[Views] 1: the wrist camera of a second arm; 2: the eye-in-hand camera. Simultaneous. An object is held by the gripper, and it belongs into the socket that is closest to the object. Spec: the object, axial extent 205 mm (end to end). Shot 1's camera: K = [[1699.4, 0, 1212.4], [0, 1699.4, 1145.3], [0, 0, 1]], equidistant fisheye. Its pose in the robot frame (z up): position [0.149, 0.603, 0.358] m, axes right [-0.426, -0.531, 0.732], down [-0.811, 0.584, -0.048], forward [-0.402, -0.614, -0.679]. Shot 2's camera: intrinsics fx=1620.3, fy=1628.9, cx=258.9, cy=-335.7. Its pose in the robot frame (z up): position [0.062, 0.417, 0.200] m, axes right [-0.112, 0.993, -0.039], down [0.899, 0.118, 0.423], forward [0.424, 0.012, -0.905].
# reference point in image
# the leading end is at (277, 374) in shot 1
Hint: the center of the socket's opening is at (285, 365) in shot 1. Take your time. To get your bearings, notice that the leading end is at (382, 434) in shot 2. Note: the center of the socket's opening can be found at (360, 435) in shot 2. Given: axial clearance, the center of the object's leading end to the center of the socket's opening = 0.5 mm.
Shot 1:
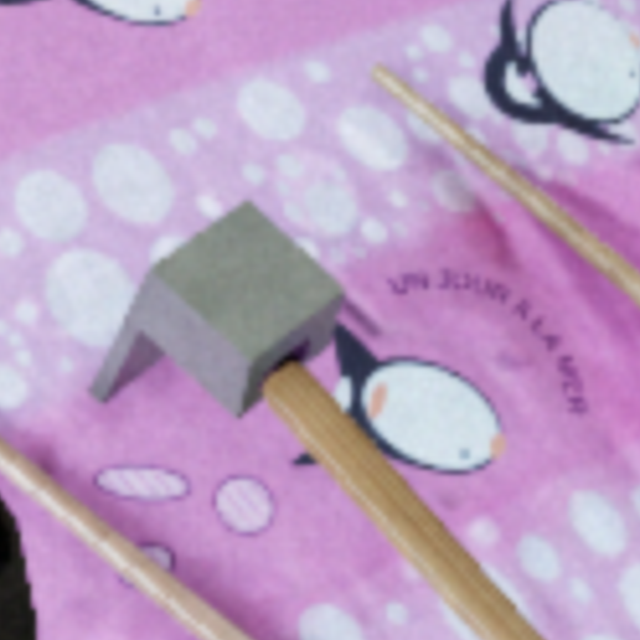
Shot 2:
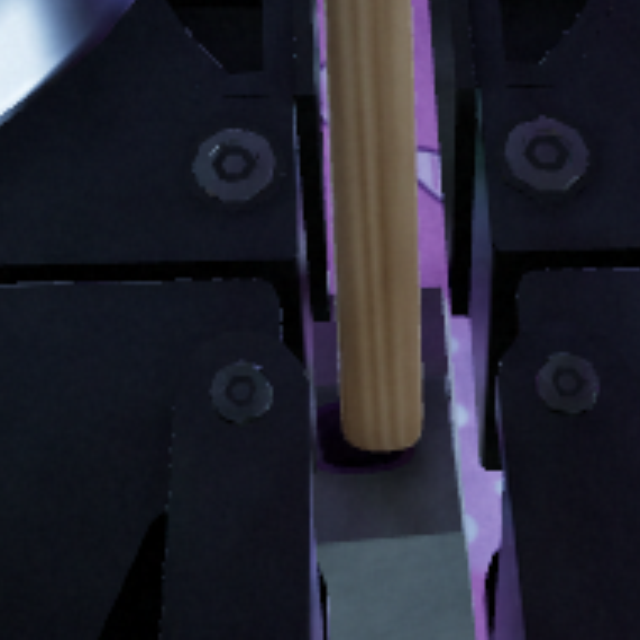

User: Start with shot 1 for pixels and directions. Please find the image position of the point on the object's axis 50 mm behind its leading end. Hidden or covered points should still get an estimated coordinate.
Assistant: (433, 554)
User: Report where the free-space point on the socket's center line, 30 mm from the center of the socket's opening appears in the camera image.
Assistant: (387, 459)
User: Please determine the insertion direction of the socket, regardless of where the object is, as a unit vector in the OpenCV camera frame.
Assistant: [-0.69, -0.63, -0.37]
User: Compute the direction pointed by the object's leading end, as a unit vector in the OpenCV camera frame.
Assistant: [-0.60, -0.69, -0.41]
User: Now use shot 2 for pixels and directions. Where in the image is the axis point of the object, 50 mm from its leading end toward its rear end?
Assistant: (373, 170)
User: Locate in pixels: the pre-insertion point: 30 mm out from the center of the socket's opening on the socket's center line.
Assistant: (337, 308)
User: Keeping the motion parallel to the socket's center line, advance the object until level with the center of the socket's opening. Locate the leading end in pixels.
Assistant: (382, 436)
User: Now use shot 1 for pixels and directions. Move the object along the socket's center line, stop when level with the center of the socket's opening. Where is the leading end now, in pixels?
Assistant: (275, 372)
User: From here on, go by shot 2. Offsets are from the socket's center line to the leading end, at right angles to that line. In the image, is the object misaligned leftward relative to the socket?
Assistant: No
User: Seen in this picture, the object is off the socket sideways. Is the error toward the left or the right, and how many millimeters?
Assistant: Toward the right, 2.8 mm
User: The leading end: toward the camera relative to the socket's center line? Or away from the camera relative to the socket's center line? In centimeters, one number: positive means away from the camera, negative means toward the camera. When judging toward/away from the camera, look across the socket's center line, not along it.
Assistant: -0.06
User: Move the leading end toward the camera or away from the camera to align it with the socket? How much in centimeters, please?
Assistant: away, 0.06 cm
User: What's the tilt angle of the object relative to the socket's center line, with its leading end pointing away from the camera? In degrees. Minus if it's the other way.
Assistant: -4.8
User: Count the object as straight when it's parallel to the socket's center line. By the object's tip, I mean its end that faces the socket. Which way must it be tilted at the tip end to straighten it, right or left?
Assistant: right
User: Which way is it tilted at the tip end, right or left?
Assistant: left
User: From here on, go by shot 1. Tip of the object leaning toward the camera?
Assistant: Yes
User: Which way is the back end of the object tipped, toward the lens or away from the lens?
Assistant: Away from the lens
